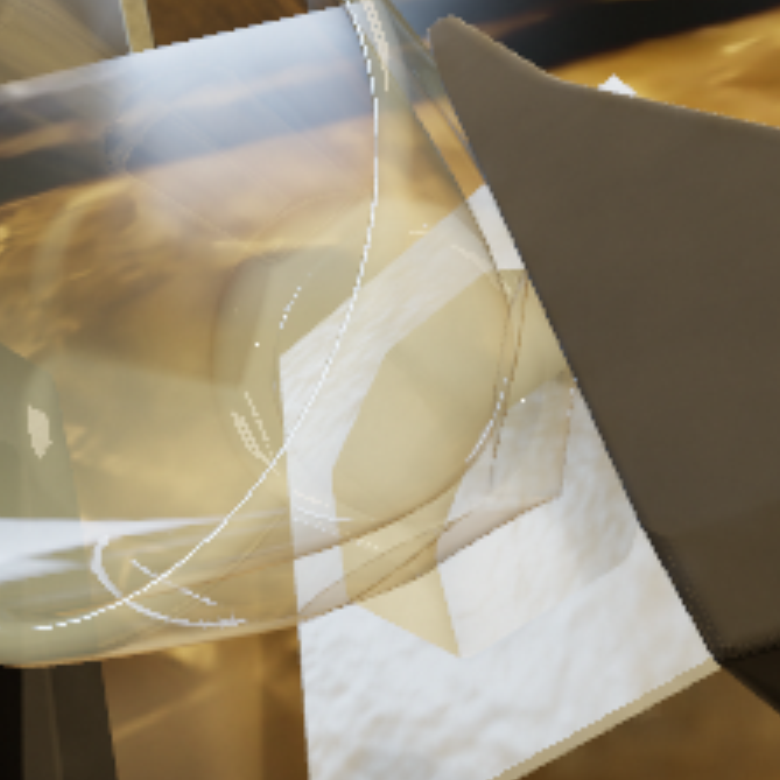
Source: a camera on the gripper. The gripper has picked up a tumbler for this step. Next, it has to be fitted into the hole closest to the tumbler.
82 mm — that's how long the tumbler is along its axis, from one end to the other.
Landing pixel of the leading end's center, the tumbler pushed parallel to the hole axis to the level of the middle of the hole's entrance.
(479, 430)
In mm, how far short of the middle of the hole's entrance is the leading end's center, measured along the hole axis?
21 mm
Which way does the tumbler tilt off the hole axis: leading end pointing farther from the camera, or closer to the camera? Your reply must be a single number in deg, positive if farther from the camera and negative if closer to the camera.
+31
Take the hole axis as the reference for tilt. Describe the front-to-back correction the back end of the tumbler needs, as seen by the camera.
Leaning away from the camera
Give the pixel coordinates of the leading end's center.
(395, 361)
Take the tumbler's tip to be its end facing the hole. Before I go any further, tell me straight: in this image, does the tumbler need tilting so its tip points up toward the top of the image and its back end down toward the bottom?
No
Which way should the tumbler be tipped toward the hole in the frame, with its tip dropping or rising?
dropping
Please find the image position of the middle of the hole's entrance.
(477, 429)
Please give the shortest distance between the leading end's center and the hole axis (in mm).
0 mm
